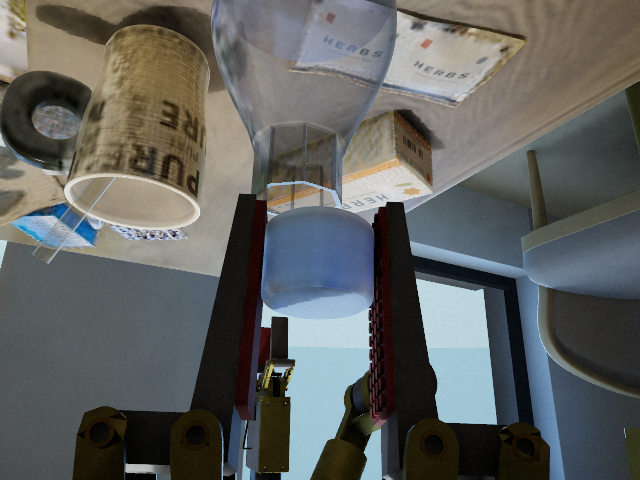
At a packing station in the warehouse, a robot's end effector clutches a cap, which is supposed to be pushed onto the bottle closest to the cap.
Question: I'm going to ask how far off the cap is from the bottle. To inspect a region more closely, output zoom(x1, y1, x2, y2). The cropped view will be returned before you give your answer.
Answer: zoom(220, 130, 450, 360)
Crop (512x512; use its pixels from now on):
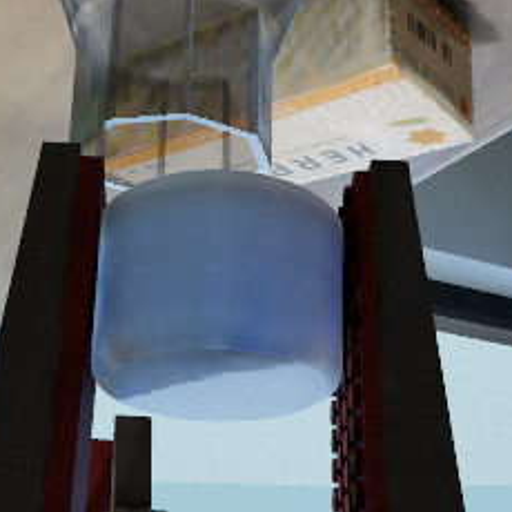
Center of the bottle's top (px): [171, 160]
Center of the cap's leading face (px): [221, 226]
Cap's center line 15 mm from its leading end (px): [217, 331]
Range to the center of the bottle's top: 14.8 cm
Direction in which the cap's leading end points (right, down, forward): [0.03, -0.89, 0.45]
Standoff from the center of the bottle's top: 7.4 mm
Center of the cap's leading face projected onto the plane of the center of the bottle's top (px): [222, 175]

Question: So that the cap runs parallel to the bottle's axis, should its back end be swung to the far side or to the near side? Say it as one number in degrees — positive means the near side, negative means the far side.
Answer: -5.5

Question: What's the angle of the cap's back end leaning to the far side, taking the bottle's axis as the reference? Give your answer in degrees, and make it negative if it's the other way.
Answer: -5.5

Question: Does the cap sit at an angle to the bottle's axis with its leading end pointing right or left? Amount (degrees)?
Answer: 0.3° right

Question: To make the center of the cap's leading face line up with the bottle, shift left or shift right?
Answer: Left

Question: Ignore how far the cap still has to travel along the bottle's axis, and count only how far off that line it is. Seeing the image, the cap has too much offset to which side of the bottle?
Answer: The right

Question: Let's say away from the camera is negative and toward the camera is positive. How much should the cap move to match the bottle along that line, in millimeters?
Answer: +4.1 mm
